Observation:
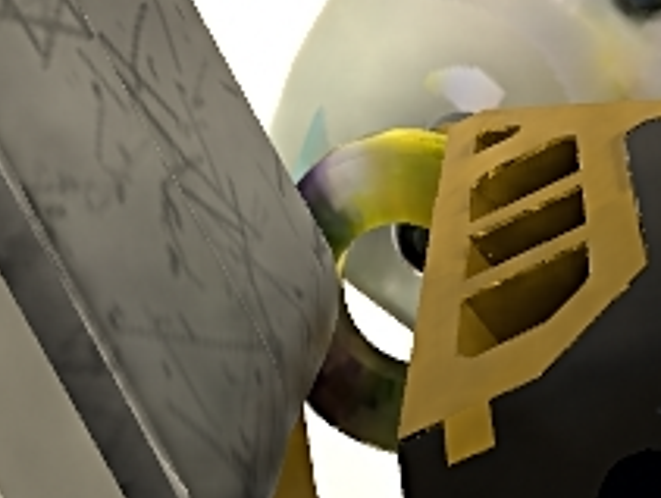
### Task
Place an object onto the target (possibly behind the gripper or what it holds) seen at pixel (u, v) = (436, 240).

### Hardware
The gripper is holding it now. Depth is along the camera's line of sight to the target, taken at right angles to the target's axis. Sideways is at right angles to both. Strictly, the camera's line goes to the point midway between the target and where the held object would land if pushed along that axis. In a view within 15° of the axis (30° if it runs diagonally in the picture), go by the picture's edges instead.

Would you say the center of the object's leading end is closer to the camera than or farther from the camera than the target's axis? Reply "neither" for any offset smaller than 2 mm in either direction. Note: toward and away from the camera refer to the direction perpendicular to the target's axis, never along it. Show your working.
Leading end at (412, 284), target at (436, 240)
Gap along the axis ≈ 9.0 mm
Pushed straight on, it lands at (425, 256)
Its miss has a component of 19.7 px farther from the camera
Scale that way ≈ 7.74 px/mm
Offset = 19.7 / 7.74 = 2.5 mm
Answer: farther
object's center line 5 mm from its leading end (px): (403, 301)
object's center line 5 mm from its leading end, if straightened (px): (403, 301)
